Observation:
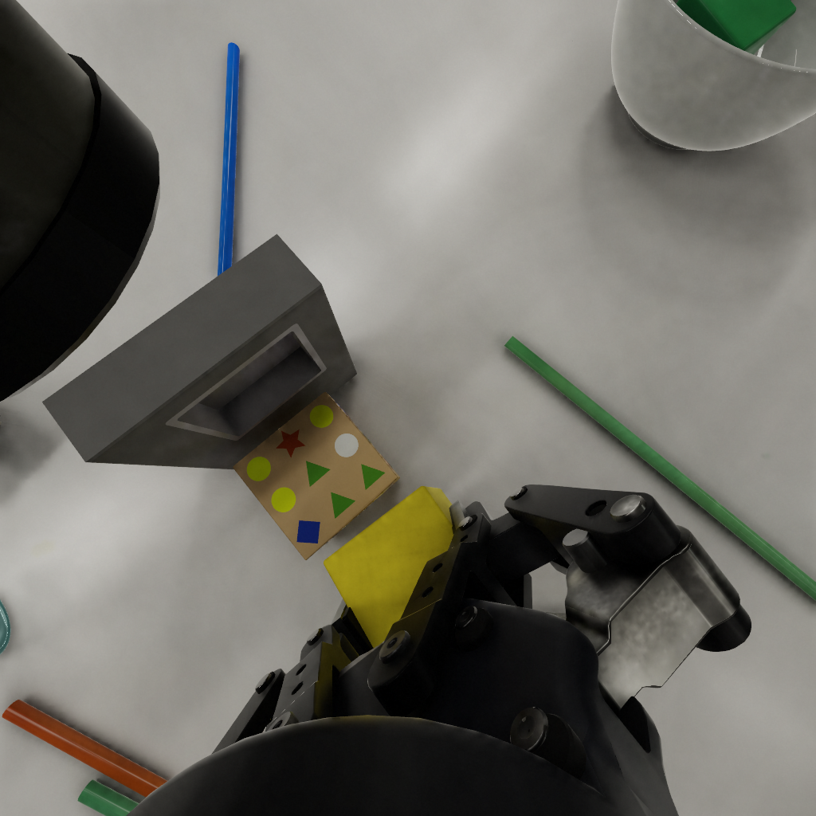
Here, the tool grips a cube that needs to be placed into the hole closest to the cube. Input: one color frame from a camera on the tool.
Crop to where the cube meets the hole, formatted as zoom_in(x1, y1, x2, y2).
zoom_in(60, 190, 550, 680)
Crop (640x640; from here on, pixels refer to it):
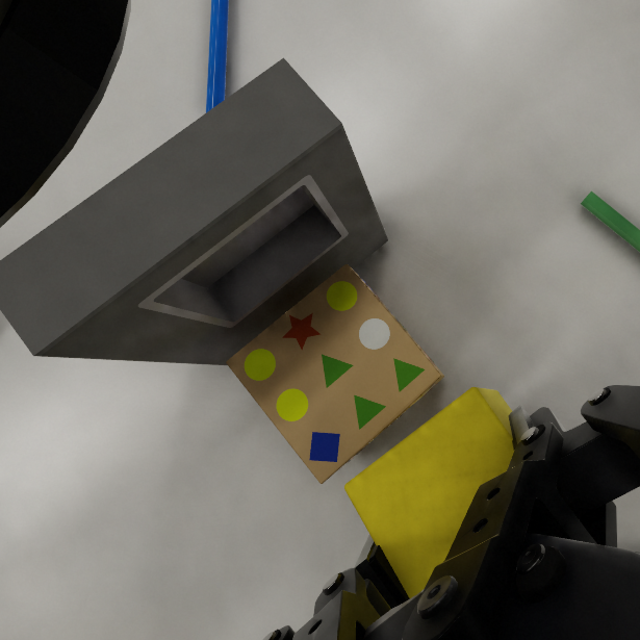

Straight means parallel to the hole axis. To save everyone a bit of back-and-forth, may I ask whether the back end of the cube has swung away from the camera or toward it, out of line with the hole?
Toward

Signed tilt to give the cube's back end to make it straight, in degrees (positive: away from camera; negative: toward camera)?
+10°

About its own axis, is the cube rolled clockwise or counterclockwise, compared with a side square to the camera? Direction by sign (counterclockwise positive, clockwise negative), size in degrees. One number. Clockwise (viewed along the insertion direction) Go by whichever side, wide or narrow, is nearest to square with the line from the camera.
14

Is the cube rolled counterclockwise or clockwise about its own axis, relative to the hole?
counterclockwise

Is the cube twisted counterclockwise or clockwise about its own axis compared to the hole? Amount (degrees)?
counterclockwise, 9°

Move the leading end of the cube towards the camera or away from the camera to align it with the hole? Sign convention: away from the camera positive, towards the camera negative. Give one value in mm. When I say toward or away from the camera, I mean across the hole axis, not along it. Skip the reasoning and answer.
-17.4

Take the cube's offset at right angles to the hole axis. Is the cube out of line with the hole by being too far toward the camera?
No
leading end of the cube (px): (429,430)
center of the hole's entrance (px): (264,262)
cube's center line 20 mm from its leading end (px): (463,482)
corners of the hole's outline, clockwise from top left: (151,301), (304,183), (342,236), (234,322)
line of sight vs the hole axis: 67°
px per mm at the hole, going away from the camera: 1.3
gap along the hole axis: 76.0 mm
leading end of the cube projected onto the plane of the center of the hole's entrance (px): (292,266)
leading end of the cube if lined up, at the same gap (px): (416,447)
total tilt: 12°
